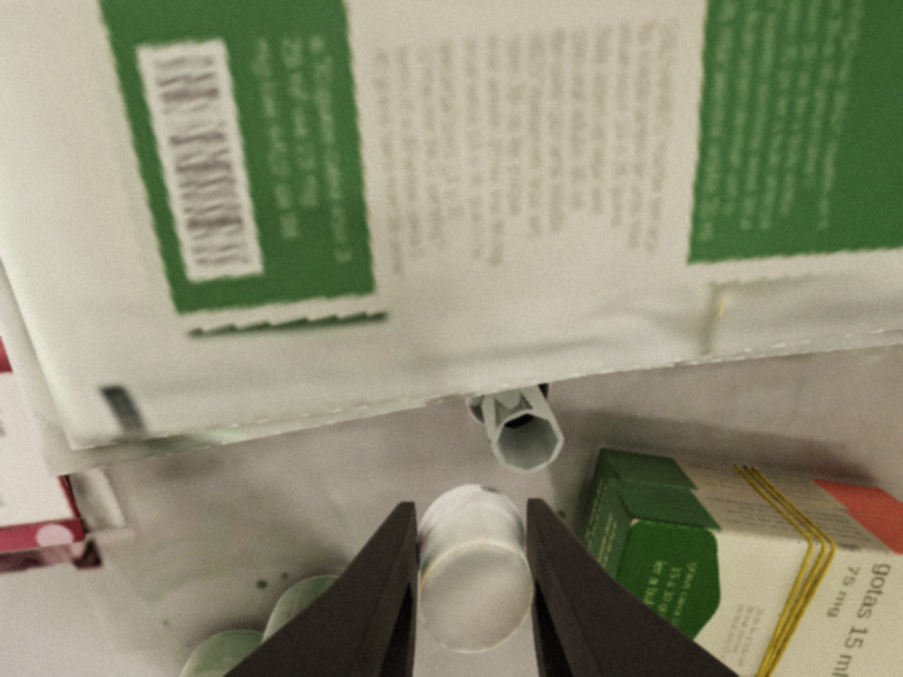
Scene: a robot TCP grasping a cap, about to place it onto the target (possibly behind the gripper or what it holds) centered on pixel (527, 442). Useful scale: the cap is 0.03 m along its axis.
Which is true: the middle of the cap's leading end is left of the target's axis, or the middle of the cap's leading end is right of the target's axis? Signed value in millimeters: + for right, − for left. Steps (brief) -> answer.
Leading end at [469, 533], target at [527, 442]
Gap along the axis ≈ 18.5 mm
Pushed straight on, it lands at [464, 486]
Its miss has a component of 70.2 px left
Scale that way ≈ 4.23 px/mm
Offset = 70.2 / 4.23 = 16.6 mm
Answer: -16.6

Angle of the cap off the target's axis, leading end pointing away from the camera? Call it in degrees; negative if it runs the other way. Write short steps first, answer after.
Leading end at [469, 533]
20 mm back along its center line: [473, 573]
If it were straight, that would be at [475, 601]
The difference has a component of 25.5 px closer to the camera
At about 4.86 px/mm, that's 25.5 / 4.86 = 5.2 mm
Its rear end leans asin(5.2 / 20) = 15° that way, so its leading end points farther from the camera
Answer: +15

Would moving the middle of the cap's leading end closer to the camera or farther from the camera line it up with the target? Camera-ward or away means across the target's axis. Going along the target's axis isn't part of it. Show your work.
Leading end at [469, 533], target at [527, 442]
Gap along the axis ≈ 18.5 mm
Pushed straight on, it lands at [464, 486]
Its miss has a component of 31.1 px farther from the camera
Scale that way ≈ 3.8 px/mm
Offset = 31.1 / 3.8 = 8.2 mm
Answer: closer
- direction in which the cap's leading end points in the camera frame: [-0.01, -0.01, 1.00]
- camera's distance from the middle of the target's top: 13.8 cm
